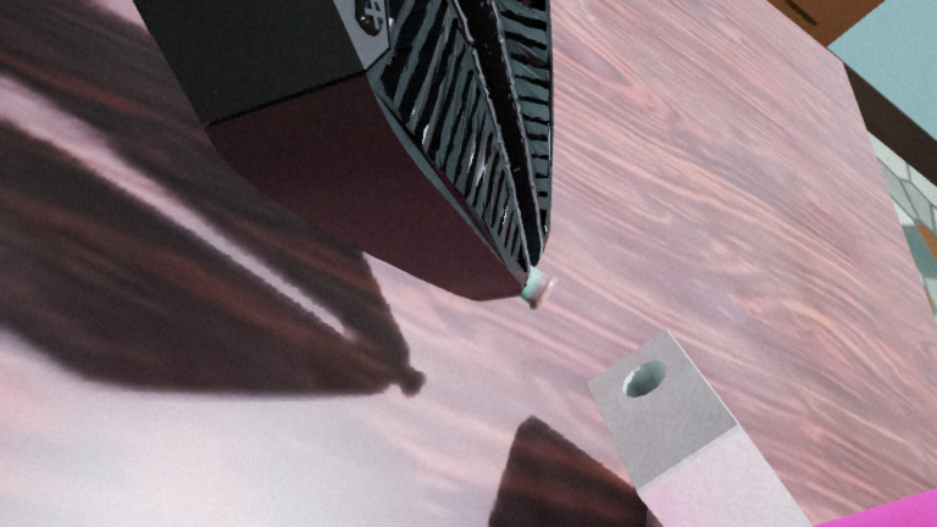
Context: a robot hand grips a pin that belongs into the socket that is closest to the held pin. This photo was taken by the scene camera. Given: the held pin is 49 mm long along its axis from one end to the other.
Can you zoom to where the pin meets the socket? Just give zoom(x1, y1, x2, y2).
zoom(460, 260, 700, 500)
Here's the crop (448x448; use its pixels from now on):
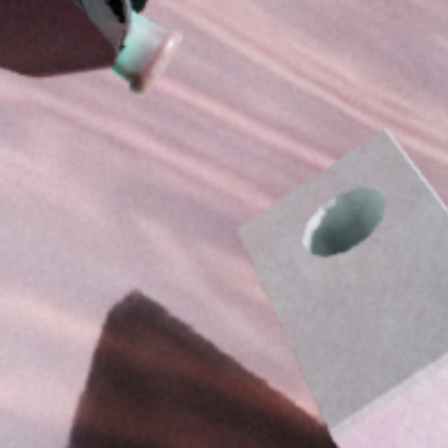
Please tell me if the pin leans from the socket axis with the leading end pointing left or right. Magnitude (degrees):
Right, 19°
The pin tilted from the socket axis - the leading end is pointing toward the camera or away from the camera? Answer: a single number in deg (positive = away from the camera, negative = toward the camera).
-18
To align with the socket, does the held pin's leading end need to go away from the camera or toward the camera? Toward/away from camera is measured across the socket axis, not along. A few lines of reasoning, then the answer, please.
Leading end at (161, 66), socket at (343, 221)
Gap along the axis ≈ 23.1 mm
Pushed straight in, it lands at (295, 238)
Its miss has a component of 15.7 px away from the camera
Scale that way ≈ 5.76 px/mm
Offset = 15.7 / 5.76 = 2.7 mm
Final answer: Toward
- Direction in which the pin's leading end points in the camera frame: [0.83, 0.55, -0.01]
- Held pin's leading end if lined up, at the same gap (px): (209, 45)
